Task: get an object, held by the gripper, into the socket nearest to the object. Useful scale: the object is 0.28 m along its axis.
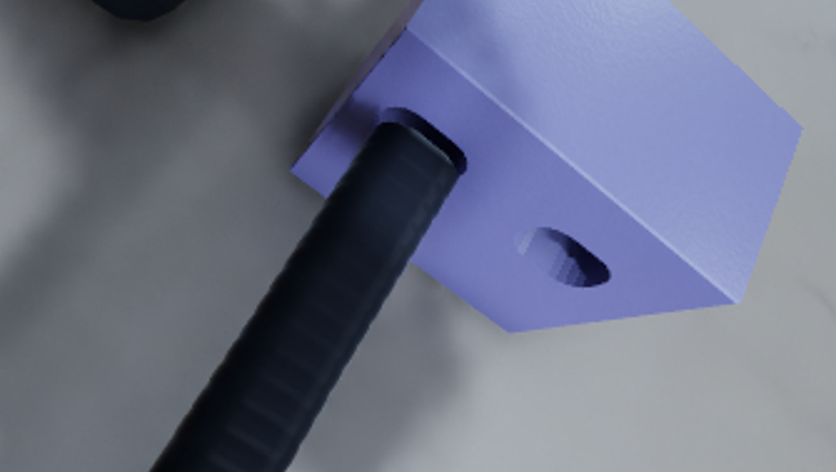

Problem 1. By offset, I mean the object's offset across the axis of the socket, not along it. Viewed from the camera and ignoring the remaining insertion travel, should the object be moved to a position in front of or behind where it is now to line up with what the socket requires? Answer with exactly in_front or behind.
in_front

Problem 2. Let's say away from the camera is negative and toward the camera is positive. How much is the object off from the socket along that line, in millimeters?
-3.5 mm

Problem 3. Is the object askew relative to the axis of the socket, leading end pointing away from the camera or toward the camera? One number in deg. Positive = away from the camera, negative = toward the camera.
1
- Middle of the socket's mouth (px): (418, 146)
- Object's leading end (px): (414, 154)
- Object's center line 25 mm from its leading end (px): (374, 219)
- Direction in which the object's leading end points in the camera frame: [0.50, -0.80, 0.33]
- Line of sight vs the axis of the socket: 57°

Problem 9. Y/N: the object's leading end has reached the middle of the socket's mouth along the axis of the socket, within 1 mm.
Yes
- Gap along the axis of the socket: 0.6 mm
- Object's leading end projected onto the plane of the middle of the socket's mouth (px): (415, 152)
